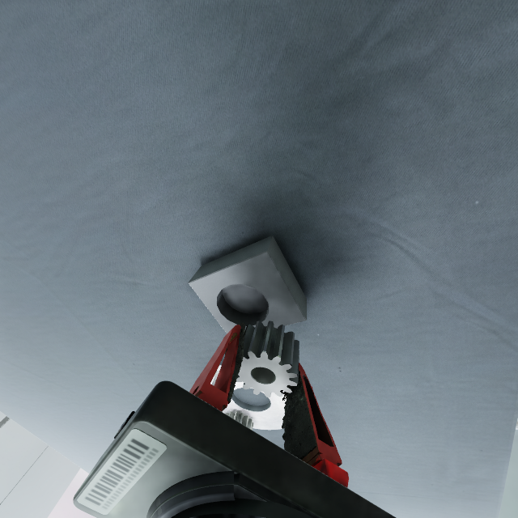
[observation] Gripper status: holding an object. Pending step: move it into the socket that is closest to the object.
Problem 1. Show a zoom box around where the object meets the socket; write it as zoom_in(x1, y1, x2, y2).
zoom_in(170, 230, 370, 430)
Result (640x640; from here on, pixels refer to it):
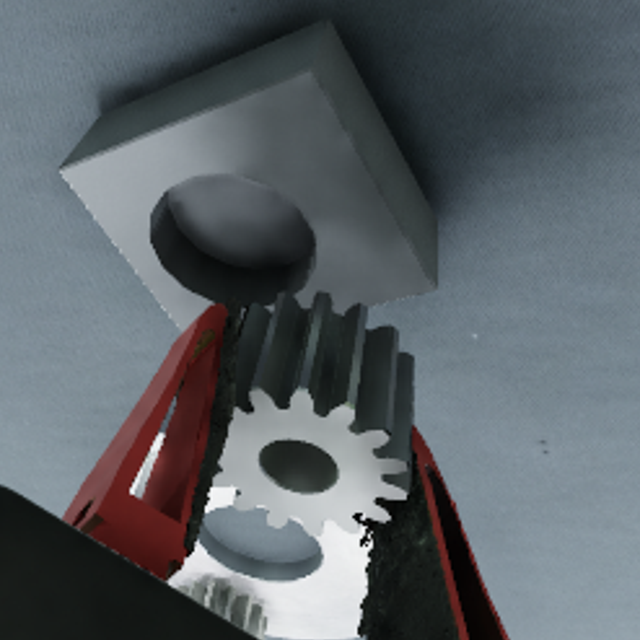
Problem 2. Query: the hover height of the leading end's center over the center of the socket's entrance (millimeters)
27 mm
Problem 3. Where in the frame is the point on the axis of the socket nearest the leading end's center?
(202, 325)
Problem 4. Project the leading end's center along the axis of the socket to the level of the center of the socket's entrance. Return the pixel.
(333, 276)
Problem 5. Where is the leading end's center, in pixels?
(318, 363)
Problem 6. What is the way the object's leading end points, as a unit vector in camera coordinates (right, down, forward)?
[0.19, -0.46, 0.87]
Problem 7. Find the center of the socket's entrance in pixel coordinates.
(231, 244)
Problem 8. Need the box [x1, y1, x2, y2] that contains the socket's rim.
[149, 174, 317, 308]
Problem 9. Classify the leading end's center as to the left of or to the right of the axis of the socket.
Right
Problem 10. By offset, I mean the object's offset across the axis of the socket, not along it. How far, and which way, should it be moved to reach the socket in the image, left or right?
27 mm left
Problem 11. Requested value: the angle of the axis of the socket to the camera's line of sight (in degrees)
43.4°
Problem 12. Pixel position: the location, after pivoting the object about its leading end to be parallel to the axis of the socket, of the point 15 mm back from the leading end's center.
(308, 422)
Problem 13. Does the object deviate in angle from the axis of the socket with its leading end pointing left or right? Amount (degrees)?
Right, 1.2°
